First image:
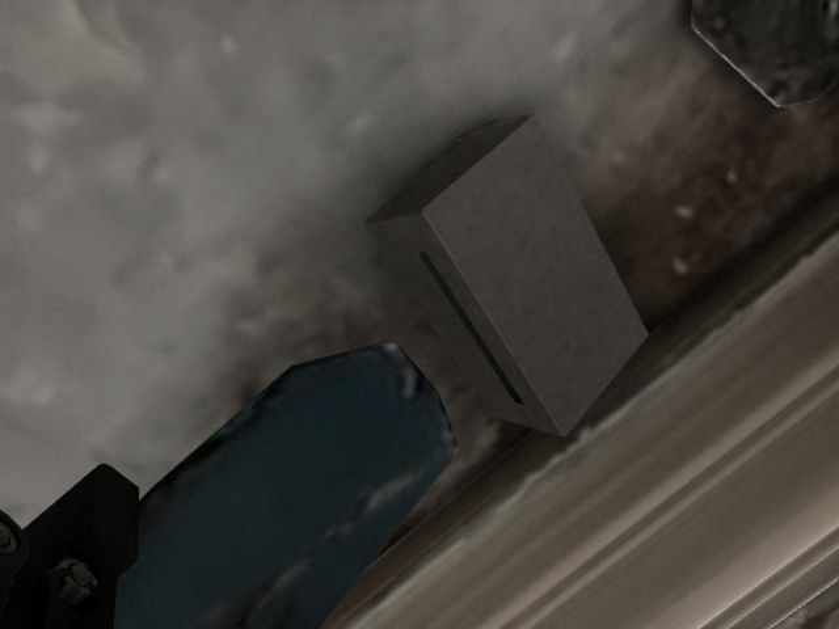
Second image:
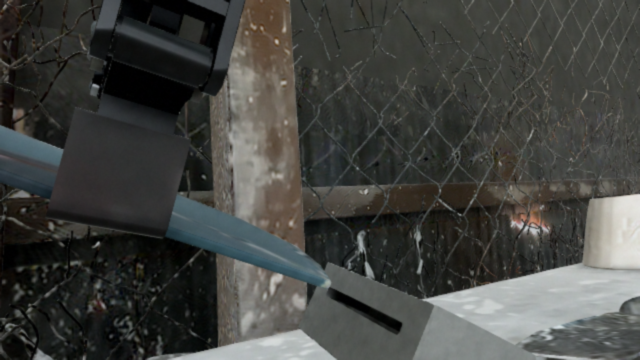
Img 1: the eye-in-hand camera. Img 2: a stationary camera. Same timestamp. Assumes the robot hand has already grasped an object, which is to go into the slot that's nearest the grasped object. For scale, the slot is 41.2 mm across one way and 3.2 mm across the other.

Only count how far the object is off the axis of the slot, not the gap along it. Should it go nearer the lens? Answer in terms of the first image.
No
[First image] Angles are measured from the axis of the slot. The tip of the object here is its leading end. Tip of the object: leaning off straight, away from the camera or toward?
Toward
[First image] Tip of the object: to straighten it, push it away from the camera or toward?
Away
